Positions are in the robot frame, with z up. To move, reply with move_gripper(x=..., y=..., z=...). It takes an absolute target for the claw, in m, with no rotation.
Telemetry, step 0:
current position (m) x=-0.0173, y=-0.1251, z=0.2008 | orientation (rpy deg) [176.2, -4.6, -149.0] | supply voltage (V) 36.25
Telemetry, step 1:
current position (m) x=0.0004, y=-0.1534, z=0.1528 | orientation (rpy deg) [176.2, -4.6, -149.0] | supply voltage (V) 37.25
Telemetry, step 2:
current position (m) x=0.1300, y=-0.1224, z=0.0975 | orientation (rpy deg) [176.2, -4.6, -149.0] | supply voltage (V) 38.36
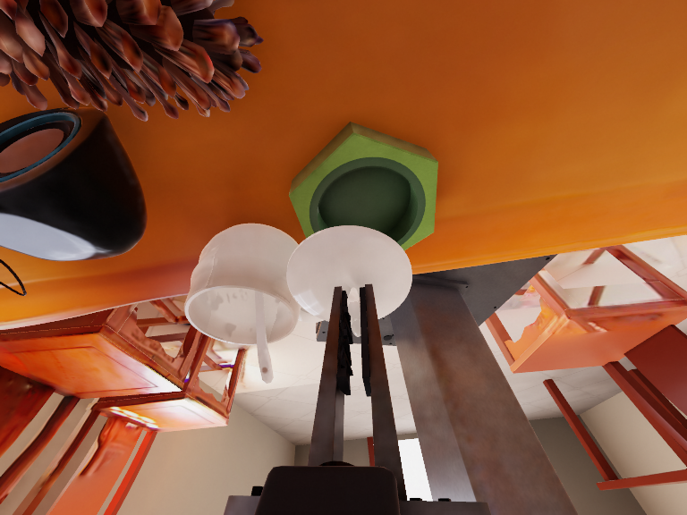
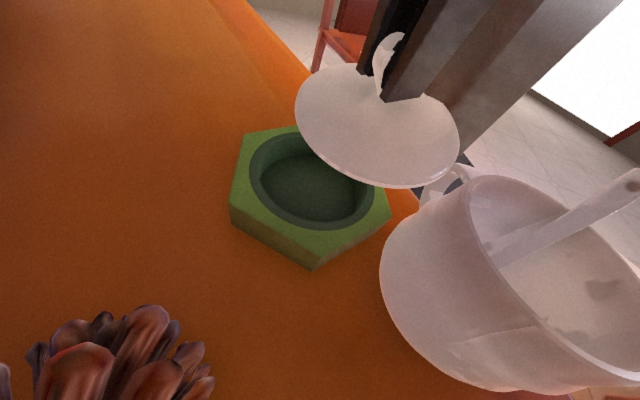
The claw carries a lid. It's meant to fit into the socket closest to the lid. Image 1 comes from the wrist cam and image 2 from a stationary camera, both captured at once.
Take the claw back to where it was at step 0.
move_gripper(x=-0.0173, y=-0.1251, z=0.2008)

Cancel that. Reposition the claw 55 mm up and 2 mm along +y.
move_gripper(x=0.1300, y=-0.1204, z=0.1525)
